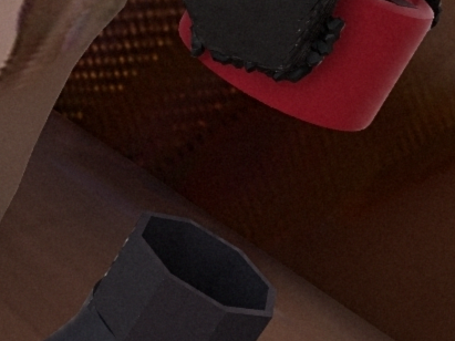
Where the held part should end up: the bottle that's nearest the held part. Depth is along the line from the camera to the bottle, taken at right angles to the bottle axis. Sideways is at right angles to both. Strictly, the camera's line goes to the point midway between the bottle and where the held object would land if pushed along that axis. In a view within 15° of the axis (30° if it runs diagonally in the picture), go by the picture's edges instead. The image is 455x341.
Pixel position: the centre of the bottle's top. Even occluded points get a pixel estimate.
[206, 261]

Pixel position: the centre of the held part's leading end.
[273, 73]

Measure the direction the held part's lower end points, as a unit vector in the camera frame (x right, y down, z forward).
[-0.39, 0.83, 0.41]

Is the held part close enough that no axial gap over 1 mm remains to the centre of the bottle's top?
no

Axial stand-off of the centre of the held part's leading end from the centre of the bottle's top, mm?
30.7 mm

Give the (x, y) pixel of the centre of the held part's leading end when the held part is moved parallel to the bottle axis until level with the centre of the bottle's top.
[172, 233]

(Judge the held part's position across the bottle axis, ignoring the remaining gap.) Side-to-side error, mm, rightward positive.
-6.8 mm

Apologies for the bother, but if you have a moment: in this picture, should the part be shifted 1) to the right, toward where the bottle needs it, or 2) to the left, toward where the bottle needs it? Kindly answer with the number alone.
1

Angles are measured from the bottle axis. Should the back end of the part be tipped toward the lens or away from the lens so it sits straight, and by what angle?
Away from the lens, 4°

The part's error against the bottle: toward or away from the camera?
Away

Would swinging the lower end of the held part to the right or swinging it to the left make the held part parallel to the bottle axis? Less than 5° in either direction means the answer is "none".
none

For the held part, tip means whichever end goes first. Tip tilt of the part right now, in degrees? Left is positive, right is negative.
-3°
